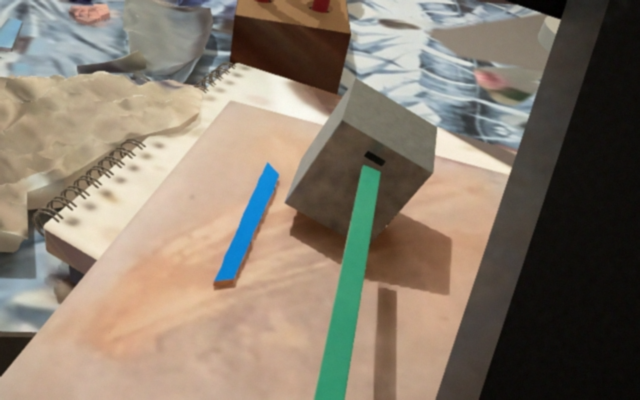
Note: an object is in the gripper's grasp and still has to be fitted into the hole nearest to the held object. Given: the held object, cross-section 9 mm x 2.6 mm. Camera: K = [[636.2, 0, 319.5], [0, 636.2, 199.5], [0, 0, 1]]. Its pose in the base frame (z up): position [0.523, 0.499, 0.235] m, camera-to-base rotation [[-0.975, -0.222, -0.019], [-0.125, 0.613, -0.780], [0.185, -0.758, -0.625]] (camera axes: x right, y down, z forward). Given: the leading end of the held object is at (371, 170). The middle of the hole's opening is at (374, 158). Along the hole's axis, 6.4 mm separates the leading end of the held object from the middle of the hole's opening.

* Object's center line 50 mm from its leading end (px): (362, 218)
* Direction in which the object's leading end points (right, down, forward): [0.14, -0.43, 0.89]
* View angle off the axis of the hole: 34 degrees
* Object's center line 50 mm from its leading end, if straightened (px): (355, 238)
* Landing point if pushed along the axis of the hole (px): (372, 162)

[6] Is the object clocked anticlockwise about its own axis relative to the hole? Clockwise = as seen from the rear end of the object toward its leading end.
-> Yes

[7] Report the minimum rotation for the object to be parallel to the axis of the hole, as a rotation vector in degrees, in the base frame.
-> [-12, 1, 0]

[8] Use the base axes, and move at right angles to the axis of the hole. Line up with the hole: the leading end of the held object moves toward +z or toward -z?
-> +z

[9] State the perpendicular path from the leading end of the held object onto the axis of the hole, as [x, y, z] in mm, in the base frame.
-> [-0.4, 0.0, 2.4]

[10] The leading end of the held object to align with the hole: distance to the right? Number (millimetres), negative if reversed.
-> 0

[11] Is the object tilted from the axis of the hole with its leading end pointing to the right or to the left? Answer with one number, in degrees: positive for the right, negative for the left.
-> -1

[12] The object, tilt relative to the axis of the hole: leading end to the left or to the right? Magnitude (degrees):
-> Left, 1 degree

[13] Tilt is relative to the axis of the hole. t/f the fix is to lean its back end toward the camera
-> false

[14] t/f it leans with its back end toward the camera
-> true

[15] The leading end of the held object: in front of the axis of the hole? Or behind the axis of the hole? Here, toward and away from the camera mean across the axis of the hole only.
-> Behind
